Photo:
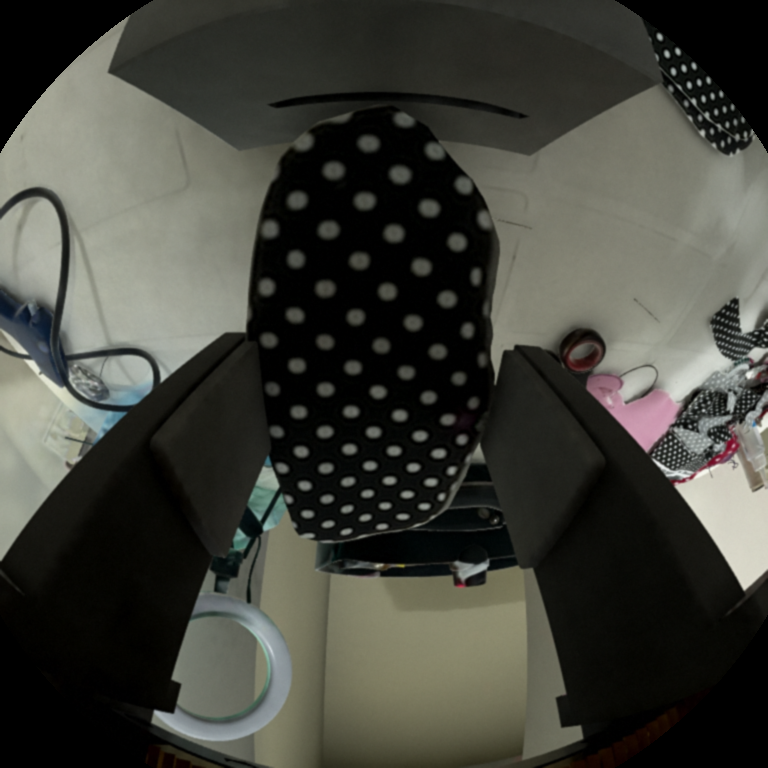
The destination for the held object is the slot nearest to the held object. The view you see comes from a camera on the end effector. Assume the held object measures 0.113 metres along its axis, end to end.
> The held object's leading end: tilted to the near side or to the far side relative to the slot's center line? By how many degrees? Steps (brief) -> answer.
If it were straight, the held object would be seen about 60° from end-on
It's seen about 67° from end-on
Its back end leans 67 - 60 = 7° to the far side, so its leading end points to the near side
Answer: 7 deg to the near side
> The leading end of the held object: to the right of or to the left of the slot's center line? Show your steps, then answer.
Leading end at (378, 105), slot at (401, 97)
Gap along the axis ≈ 1.3 mm
Pushed straight in, it lands at (378, 100)
Its miss has a component of 22.2 px left
Scale that way ≈ 5.77 px/mm
Offset = 22.2 / 5.77 = 3.8 mm
Answer: Left
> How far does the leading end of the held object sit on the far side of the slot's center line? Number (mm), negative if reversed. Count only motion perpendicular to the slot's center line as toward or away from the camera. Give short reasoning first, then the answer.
Leading end at (378, 105), slot at (401, 97)
Gap along the axis ≈ 1.3 mm
Pushed straight in, it lands at (378, 100)
Its miss has a component of 3.6 px to the far side
Scale that way ≈ 2.57 px/mm
Offset = 3.6 / 2.57 = 1.4 mm
Answer: 1.4
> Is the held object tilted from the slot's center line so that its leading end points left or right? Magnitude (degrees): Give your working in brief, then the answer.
Leading end at (378, 105)
50 mm back along its center line: (372, 360)
If it were straight, that would be at (374, 371)
The difference has a component of 3.2 px left
At about 5.16 px/mm, that's 3.2 / 5.16 = 0.6 mm
Its back end leans asin(0.6 / 50) = 1° that way, so its leading end points right
Answer: 1 deg right
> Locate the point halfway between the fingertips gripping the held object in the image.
(380, 396)
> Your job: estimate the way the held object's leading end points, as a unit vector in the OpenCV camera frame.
[0.03, -0.88, -0.48]
